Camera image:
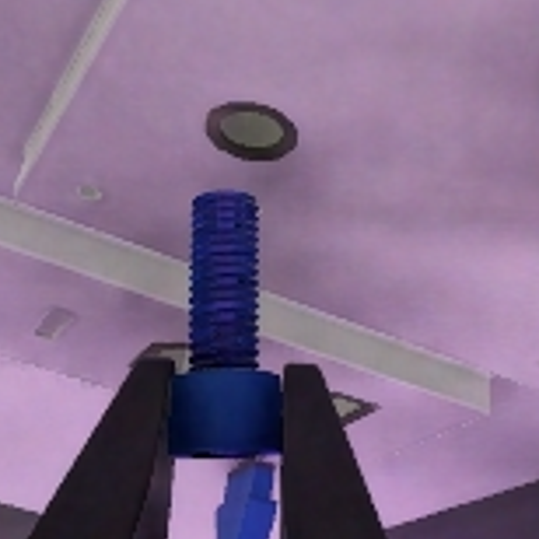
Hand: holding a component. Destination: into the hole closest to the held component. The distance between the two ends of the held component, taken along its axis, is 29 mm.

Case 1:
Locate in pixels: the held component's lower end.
[225, 201]
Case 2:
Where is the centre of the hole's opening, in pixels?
[251, 132]
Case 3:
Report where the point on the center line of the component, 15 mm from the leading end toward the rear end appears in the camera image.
[226, 326]
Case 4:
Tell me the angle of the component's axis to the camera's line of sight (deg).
71
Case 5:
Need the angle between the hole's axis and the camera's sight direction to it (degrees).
52
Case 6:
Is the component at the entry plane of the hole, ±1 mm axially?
no
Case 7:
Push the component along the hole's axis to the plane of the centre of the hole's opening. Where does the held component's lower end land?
[239, 119]
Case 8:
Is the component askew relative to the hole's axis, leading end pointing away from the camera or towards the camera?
towards
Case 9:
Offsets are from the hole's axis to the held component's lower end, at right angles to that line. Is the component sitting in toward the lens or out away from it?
in
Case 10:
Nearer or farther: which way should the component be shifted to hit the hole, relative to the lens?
Farther
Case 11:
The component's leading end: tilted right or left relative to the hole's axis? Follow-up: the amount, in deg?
10° left
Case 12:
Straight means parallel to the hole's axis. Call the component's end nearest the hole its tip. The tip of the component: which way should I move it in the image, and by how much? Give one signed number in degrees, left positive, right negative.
-10°
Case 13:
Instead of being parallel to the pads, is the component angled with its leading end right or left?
left
